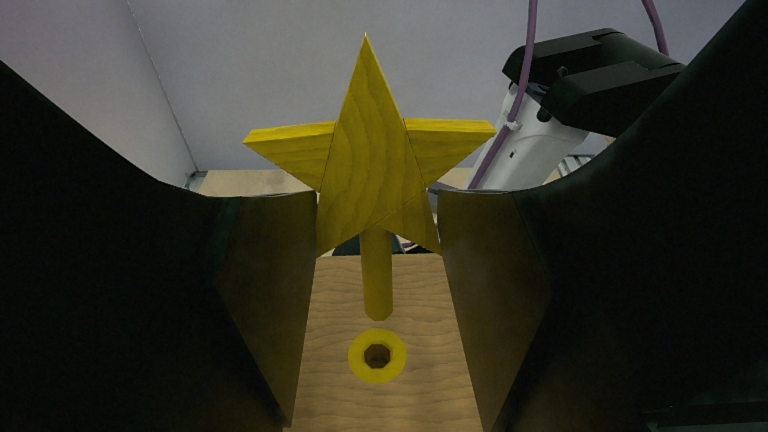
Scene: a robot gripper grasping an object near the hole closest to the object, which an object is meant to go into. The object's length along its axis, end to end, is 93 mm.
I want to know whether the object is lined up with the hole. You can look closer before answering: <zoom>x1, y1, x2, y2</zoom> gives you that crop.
<zoom>270, 180, 460, 370</zoom>
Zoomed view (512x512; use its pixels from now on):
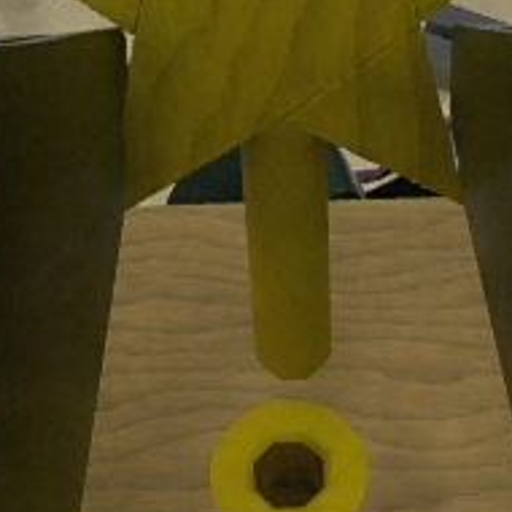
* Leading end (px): (294, 360)
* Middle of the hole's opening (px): (288, 470)
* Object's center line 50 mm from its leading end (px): (277, 24)
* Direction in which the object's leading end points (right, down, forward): [0.03, 0.87, 0.50]
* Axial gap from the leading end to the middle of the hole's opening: 29.7 mm
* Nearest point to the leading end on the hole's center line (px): (281, 362)
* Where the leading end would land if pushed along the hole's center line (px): (299, 469)
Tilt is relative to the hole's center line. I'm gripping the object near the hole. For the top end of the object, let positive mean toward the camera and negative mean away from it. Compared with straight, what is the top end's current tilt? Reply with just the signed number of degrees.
-14
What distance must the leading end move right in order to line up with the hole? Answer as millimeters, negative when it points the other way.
-1.7
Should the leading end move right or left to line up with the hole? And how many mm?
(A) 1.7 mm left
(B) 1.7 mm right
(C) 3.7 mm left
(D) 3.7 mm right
A
